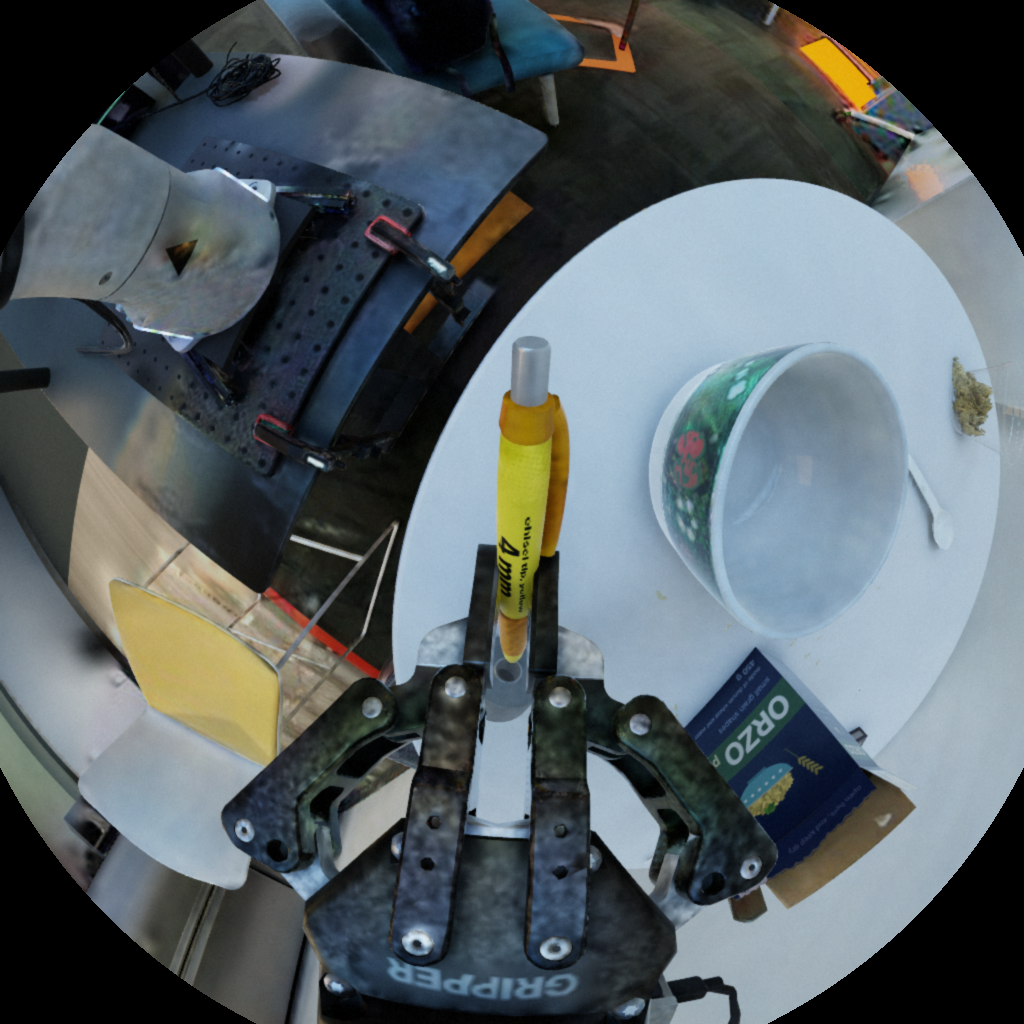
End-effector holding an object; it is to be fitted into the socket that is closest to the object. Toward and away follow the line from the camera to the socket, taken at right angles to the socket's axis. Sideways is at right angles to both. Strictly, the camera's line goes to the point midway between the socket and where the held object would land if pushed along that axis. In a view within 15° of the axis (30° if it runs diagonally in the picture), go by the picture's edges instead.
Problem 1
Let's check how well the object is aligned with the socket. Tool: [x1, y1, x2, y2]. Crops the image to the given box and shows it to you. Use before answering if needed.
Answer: [460, 610, 560, 710]
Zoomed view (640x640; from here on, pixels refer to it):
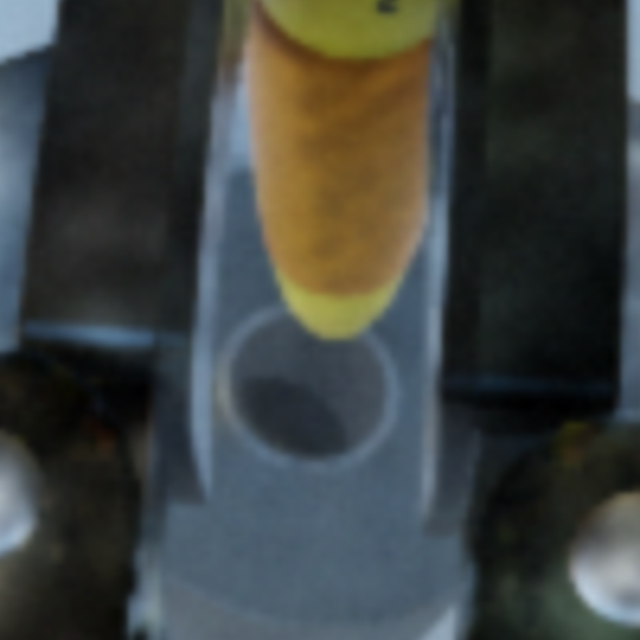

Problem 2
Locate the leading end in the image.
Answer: (335, 307)

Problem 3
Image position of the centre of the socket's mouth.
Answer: (308, 385)

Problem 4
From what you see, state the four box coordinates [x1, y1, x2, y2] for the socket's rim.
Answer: [229, 313, 387, 460]

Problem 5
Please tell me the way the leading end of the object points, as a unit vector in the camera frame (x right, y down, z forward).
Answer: [-0.02, 0.67, 0.74]

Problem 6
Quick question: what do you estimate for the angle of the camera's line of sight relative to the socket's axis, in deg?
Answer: 25°

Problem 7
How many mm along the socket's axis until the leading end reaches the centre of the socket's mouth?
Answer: 10.4 mm

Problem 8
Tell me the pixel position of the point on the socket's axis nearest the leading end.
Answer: (340, 330)

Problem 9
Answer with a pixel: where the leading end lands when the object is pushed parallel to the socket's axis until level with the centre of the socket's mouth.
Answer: (304, 363)

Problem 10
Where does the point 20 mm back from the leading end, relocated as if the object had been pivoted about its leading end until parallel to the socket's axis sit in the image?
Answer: (406, 181)

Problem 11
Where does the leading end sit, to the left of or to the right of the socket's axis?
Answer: Left

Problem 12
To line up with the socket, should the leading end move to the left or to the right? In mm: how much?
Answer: Right, 1.1 mm

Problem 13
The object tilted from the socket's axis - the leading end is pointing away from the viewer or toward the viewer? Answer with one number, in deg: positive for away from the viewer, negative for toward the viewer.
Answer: 8

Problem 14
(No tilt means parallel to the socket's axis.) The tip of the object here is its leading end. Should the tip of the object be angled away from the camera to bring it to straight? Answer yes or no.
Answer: no

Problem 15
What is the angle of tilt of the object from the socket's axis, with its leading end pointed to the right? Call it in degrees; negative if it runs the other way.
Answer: 9

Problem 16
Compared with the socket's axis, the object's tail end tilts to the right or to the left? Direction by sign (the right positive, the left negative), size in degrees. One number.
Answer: -9

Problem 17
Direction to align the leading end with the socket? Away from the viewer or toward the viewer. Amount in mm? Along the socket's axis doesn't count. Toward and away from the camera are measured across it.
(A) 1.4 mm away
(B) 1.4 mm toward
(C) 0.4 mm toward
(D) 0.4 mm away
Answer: B
